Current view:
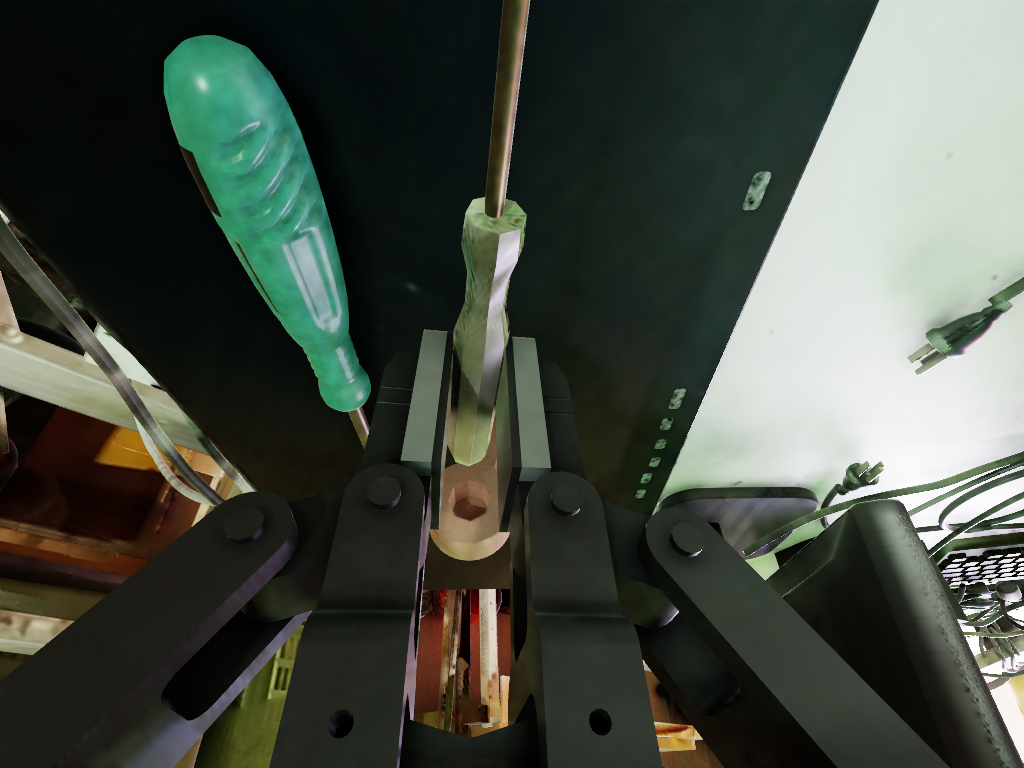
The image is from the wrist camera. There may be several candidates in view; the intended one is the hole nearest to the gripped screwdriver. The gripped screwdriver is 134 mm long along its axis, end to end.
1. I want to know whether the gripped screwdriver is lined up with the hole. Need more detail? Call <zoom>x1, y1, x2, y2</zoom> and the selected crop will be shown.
<zoom>350, 340, 610, 600</zoom>
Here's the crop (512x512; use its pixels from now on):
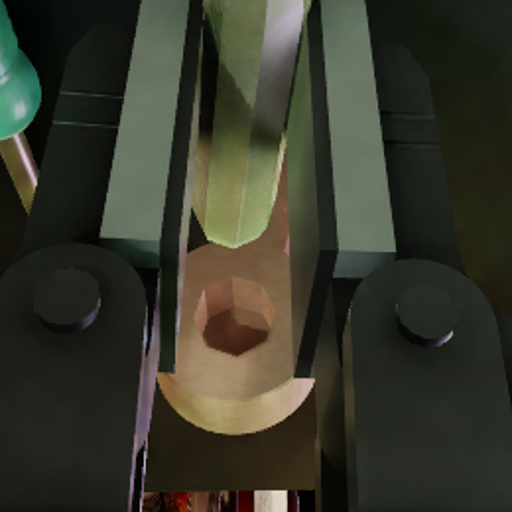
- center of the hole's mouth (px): x=234, y=315
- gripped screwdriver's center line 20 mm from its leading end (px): x=239, y=135
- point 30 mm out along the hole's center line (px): x=225, y=216
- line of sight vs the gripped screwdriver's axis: 30 degrees
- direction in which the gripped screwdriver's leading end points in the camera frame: [-0.12, 0.60, 0.79]
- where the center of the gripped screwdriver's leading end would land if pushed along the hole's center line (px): x=237, y=294
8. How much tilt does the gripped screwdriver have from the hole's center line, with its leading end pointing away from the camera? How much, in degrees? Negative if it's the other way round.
2
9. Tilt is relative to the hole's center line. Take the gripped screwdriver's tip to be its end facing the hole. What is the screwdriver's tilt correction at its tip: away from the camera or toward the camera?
The tip needs 2° toward the camera.
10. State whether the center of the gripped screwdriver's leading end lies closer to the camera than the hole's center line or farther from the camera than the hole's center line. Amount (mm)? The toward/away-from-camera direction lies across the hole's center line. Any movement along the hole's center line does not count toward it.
3.6 mm farther
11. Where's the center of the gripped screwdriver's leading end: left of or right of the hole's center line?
right
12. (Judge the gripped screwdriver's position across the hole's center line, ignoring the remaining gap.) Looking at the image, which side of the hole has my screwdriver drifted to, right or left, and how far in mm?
Right, 0.8 mm
